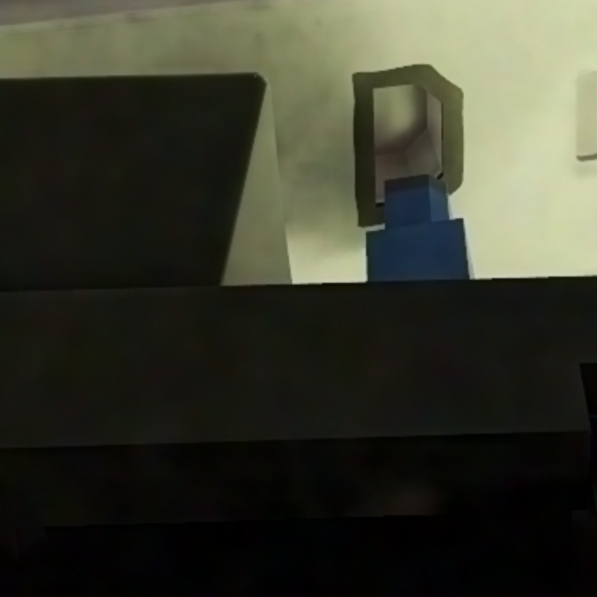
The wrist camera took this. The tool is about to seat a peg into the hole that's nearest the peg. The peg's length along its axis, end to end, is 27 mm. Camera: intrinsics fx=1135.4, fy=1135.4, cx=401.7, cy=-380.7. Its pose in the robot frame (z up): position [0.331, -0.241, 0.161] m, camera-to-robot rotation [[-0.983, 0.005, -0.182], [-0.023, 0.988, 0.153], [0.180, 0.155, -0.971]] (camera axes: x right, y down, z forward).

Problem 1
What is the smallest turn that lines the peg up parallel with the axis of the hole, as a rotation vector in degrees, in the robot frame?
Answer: [8, -9, 0]
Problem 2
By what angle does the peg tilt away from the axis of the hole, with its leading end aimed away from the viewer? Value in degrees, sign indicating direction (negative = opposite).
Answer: -5
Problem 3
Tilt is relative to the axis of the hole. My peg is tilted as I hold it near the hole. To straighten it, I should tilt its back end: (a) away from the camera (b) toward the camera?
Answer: b
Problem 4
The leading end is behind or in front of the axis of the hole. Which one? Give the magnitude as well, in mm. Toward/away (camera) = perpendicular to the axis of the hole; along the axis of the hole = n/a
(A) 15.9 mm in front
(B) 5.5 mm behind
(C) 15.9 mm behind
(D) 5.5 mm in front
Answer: B
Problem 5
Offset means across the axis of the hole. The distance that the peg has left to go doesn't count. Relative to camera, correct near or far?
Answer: Near
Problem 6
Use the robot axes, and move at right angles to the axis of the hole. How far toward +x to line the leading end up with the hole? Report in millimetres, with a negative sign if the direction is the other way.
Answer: 0.4
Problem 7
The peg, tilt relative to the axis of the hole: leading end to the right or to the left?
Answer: right
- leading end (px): (424, 224)
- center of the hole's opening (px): (409, 144)
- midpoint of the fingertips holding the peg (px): (425, 333)
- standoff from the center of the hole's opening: 9.4 mm
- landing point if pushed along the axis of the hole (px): (411, 180)
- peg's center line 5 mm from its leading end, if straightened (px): (431, 250)
